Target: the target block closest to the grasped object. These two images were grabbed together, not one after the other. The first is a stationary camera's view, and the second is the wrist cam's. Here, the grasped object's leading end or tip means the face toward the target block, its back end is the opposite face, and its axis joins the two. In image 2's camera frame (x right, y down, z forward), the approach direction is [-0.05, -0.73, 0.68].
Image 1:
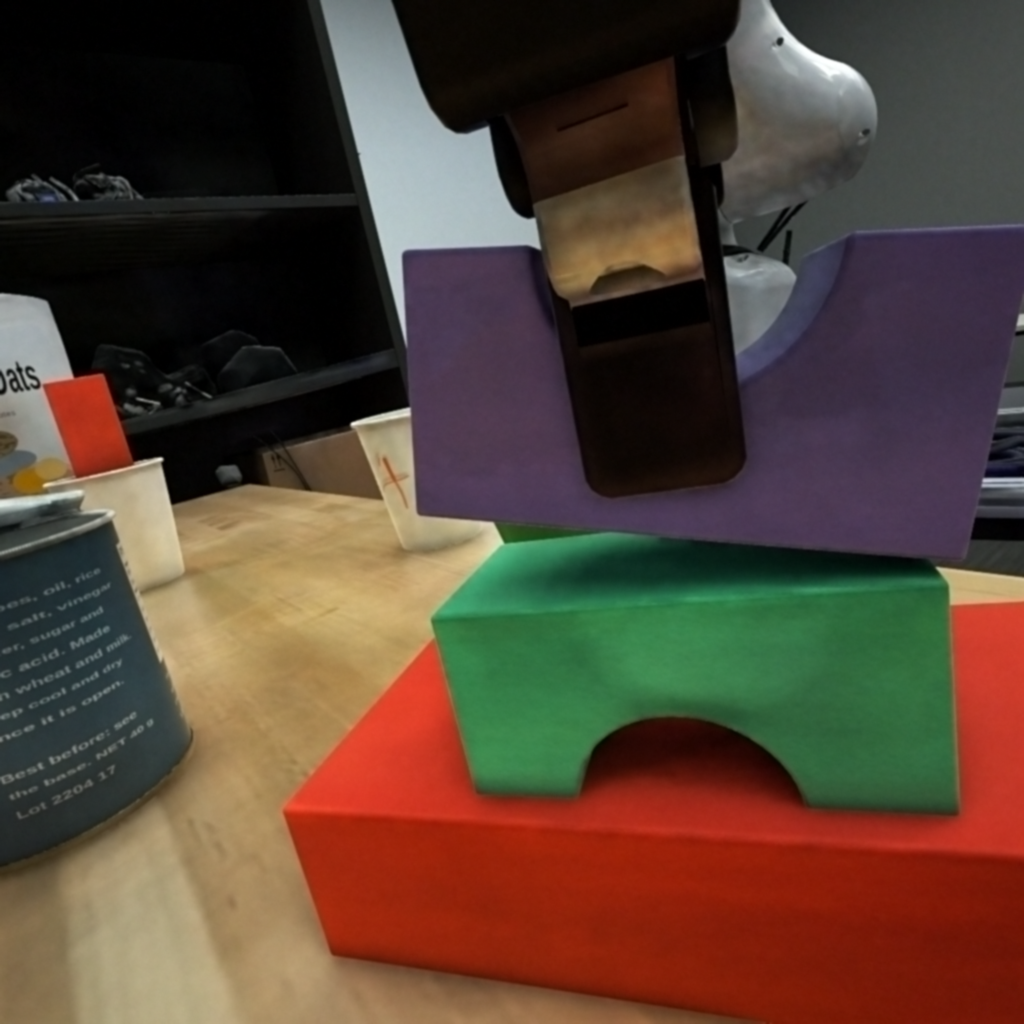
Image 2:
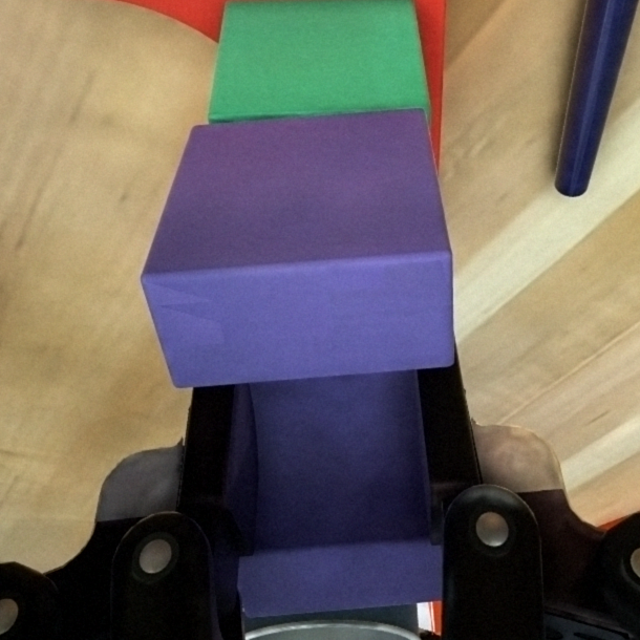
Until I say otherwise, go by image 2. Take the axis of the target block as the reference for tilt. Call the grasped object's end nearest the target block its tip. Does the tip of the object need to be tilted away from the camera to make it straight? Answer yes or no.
no
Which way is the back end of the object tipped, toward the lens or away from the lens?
Toward the lens
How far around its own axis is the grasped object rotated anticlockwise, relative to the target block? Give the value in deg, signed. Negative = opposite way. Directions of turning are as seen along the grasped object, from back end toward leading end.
2
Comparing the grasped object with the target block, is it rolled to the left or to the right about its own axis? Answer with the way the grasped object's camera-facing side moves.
left
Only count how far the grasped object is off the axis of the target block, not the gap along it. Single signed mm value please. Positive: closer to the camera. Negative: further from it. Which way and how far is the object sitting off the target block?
1.6
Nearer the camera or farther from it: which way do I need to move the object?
Farther from it.
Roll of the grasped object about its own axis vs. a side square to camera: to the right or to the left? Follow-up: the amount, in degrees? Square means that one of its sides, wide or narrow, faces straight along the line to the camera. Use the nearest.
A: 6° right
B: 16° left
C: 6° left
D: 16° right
C
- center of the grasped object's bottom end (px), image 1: [666, 501]
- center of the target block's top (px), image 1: [664, 556]
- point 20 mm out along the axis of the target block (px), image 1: [647, 443]
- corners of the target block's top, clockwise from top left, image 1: [496, 541], [884, 501], [958, 581], [425, 615]
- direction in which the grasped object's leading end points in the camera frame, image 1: [0.01, 0.95, 0.31]
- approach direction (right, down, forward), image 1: [0.20, 0.95, 0.23]
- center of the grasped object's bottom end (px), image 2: [333, 298]
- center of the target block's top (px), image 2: [334, 264]
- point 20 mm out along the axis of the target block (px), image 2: [335, 348]
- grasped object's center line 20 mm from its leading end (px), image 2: [332, 375]
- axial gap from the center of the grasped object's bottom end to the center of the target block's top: 9.7 mm
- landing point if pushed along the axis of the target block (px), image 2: [332, 259]
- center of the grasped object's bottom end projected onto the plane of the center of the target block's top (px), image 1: [674, 554]
